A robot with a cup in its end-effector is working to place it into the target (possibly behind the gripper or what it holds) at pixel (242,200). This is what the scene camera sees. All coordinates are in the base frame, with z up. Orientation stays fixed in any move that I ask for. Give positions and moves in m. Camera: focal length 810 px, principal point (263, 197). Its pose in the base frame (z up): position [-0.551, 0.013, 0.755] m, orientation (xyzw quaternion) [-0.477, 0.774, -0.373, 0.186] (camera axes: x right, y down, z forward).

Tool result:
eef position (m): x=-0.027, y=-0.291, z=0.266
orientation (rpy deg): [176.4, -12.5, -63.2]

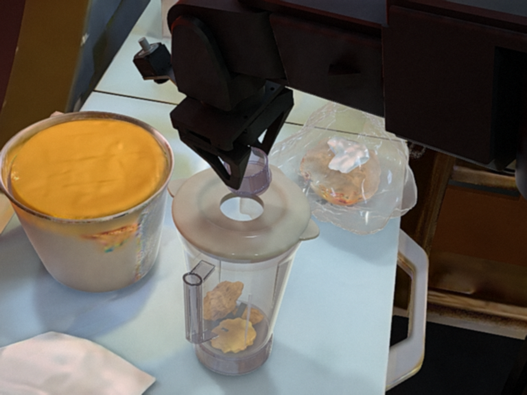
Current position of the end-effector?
x=-0.027, y=-0.291, z=0.266
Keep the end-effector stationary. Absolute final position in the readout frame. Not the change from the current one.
x=-0.027, y=-0.291, z=0.266
